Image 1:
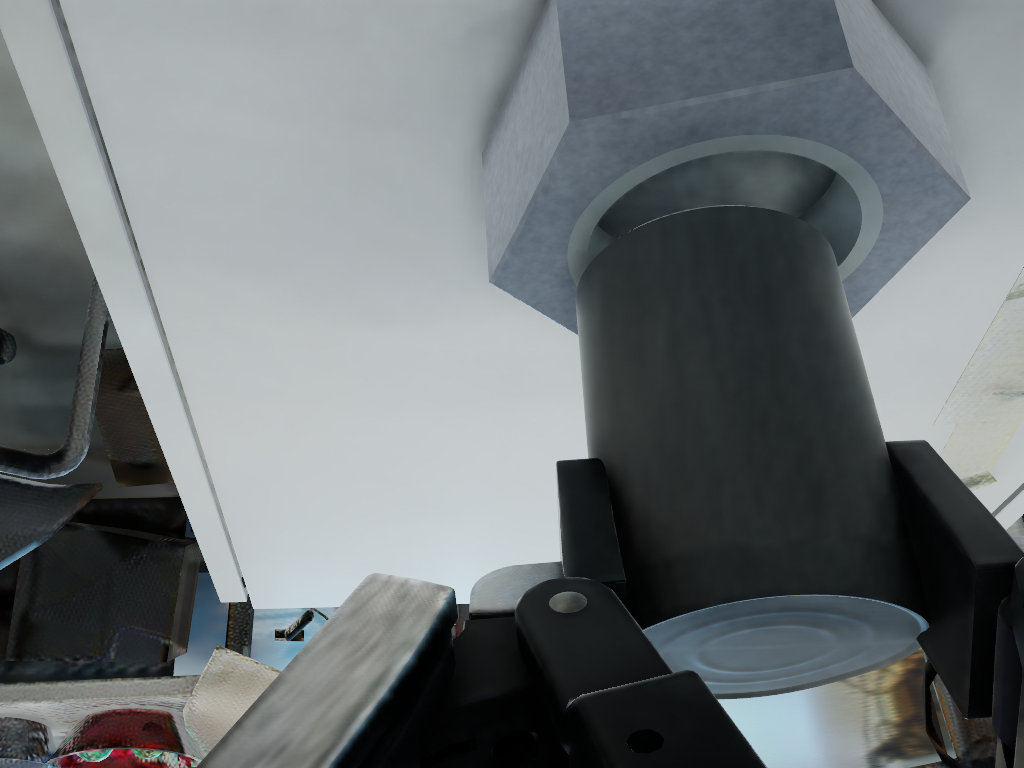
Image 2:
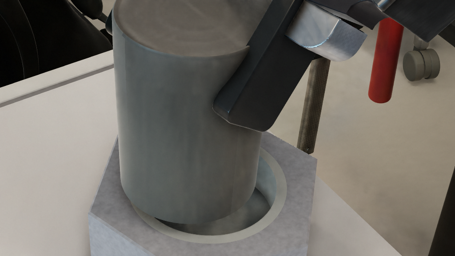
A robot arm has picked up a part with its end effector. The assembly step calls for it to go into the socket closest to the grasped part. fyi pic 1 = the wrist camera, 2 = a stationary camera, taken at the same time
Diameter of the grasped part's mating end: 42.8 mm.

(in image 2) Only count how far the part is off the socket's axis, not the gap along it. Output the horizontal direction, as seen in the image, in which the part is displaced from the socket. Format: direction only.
left
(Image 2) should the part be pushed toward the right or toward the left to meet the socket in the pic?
toward the right
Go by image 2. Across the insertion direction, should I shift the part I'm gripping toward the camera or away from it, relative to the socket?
I should shift it away from the camera.
